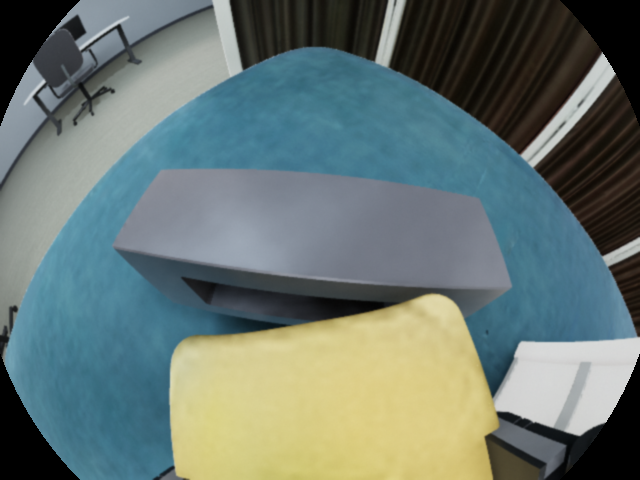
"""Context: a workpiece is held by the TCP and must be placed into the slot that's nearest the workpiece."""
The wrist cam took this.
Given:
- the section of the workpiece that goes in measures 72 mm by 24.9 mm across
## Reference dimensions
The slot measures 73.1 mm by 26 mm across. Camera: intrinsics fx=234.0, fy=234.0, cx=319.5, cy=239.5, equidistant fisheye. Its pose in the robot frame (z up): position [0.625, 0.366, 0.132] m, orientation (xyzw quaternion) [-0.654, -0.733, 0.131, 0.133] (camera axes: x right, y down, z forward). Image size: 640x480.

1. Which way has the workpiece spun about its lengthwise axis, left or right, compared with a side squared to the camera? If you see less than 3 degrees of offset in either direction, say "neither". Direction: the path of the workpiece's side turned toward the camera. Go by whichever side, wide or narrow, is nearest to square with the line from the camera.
left

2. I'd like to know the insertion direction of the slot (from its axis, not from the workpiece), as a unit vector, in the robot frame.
[-0.97, -0.01, -0.25]

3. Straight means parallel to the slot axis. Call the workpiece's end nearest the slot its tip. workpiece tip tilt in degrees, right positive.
-14

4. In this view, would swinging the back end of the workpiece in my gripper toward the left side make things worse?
No

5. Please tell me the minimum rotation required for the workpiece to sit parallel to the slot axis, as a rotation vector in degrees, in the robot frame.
[3, 5, -14]

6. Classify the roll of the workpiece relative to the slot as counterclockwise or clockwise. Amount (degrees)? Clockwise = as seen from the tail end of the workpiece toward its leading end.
counterclockwise, 9 degrees

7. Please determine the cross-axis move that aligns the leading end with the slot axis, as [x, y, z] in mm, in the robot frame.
[3.4, -8.6, -13.1]

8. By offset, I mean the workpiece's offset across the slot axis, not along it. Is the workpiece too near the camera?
Yes

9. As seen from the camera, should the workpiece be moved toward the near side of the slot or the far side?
far

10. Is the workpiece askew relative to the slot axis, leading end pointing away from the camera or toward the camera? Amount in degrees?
away, 6 degrees

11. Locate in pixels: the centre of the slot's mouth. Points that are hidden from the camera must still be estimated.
[288, 307]

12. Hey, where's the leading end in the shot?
[311, 334]

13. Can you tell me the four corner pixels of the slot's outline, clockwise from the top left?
[179, 276], [407, 302], [383, 325], [207, 304]

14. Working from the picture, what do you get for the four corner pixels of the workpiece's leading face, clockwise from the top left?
[180, 334], [438, 286], [414, 321], [223, 356]

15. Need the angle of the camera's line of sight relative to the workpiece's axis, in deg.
73 degrees

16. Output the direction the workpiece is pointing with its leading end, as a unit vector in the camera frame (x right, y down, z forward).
[-0.16, -0.75, 0.64]

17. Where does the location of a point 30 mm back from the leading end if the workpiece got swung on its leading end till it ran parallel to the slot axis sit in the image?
[299, 443]

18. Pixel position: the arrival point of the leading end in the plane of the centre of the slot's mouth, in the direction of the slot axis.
[315, 295]

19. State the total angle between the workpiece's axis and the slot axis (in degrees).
15 degrees
